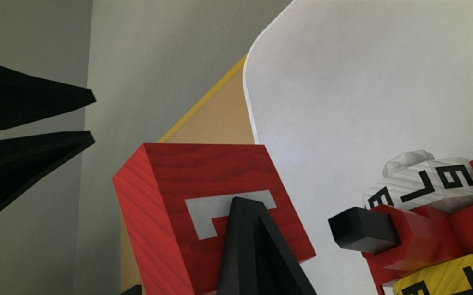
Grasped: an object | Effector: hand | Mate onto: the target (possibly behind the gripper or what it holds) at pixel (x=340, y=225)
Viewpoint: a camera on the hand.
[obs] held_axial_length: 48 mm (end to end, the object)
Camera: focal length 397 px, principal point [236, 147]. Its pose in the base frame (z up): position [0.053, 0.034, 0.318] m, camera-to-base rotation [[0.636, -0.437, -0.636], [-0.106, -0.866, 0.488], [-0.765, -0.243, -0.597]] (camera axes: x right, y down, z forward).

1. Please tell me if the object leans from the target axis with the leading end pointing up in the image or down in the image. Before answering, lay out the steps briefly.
Leading end at [270, 209]
30 mm back along its center line: [202, 220]
If it were straight, that would be at [196, 193]
The difference has a component of 24.7 px down in the image
At about 3.52 px/mm, that's 24.7 / 3.52 = 7.0 mm
Its rear end leans asin(7.0 / 30) = 13° that way, so its leading end points up in the image
Final answer: Up
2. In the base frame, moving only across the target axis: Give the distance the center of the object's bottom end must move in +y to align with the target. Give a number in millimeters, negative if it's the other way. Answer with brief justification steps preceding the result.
Move down in the image ≈ 0.5 mm, along [-0.47, -0.89, 0.00]
Move away from the camera ≈ -8.0 mm, along [-0.89, 0.47, 0.00]
y: 0.5 × -0.89 + -8.0 × 0.47 = -4.2 mm
Final answer: -4.2
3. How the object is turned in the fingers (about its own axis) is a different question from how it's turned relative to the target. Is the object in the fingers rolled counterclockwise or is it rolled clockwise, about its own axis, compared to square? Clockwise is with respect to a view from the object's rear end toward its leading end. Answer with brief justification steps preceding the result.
Across its leading end, its midline runs from [247, 158] to [295, 266]
Square in the fingers, that would run from [250, 155] to [291, 268]
So it's rolled about 5° counterclockwise
Final answer: Counterclockwise
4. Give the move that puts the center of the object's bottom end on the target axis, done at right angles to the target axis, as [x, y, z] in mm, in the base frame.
[6.9, -4.2, 0.0]
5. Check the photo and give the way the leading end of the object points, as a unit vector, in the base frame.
[-0.01, 0.27, -0.96]
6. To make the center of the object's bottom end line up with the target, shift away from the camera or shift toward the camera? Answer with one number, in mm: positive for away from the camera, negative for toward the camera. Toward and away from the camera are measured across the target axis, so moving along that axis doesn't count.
-8.0
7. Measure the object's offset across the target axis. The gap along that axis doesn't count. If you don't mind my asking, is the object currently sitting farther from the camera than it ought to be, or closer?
farther
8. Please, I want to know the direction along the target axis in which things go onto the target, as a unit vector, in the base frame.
[0.00, 0.00, -1.00]
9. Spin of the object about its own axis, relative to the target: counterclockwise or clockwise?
Counterclockwise
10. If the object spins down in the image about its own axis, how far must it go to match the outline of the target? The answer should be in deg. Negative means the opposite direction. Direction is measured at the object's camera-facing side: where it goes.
+6
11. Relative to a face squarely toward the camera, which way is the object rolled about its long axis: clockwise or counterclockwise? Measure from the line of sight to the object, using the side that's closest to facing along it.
Counterclockwise
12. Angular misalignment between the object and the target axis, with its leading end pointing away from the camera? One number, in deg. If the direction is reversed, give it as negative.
+8
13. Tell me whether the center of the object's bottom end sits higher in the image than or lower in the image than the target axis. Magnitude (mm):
Higher, 0.5 mm
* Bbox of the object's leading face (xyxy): [231, 144, 317, 276]
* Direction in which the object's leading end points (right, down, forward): [0.70, 0.00, 0.72]
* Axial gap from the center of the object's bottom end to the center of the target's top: 28.1 mm
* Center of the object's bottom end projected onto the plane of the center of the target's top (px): [323, 220]
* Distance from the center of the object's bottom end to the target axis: 8.1 mm
